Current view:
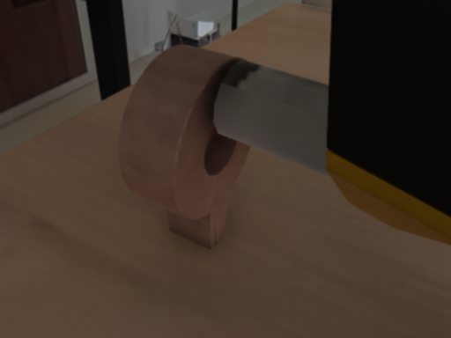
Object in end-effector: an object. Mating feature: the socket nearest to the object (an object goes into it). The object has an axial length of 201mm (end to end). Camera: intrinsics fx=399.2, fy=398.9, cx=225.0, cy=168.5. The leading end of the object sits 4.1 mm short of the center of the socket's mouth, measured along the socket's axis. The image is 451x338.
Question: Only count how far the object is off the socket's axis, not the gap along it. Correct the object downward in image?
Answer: Yes
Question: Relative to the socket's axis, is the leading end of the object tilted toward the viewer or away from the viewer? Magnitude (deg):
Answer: 1° away
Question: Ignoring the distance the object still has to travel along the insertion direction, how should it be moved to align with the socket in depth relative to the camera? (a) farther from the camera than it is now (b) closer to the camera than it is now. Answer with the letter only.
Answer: a
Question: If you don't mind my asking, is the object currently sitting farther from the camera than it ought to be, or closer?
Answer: closer
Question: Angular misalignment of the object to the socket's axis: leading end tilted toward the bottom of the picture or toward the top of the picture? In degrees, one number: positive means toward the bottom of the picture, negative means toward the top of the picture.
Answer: -3
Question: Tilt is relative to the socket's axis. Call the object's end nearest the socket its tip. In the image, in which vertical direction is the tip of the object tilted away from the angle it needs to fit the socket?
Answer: Up
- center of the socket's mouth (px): (223, 142)
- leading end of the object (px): (233, 98)
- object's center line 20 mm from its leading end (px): (285, 116)
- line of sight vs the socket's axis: 66°
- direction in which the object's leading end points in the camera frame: [-0.84, -0.37, 0.39]
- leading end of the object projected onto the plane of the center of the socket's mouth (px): (223, 95)
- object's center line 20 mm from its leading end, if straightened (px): (286, 113)
